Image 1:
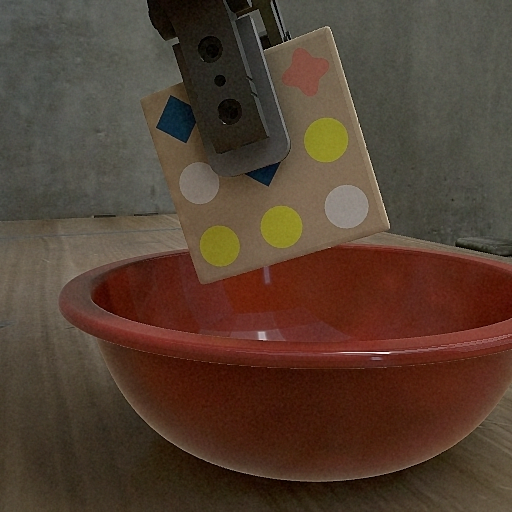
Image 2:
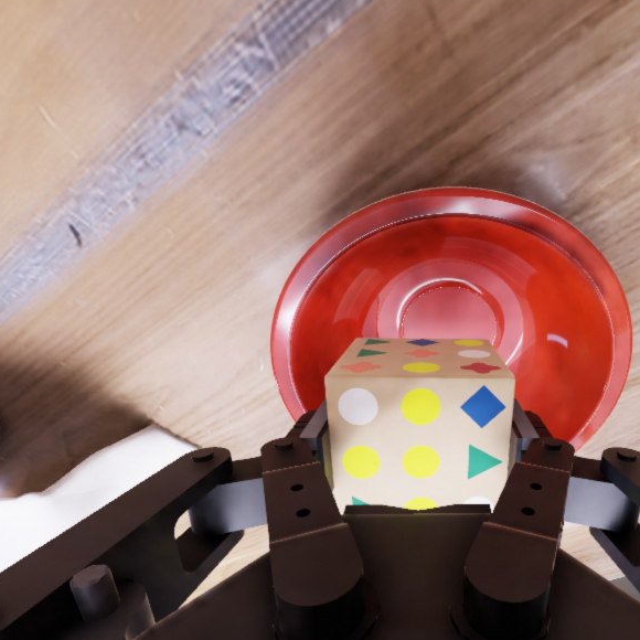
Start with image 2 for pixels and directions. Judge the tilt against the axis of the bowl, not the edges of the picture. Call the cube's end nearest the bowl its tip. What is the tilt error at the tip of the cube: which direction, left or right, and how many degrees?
Left, 2°
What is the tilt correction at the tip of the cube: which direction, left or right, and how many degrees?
Right, 2°
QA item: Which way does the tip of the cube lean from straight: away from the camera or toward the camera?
The tip leans 18° away from the camera.
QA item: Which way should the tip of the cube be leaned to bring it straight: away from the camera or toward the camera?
The tip should be leaned 18° toward the camera.
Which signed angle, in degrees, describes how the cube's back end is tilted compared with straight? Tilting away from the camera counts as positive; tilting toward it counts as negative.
-18°
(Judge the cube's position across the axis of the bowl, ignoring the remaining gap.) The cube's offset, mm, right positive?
-13.1 mm
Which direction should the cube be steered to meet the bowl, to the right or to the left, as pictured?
It should be steered to the right.
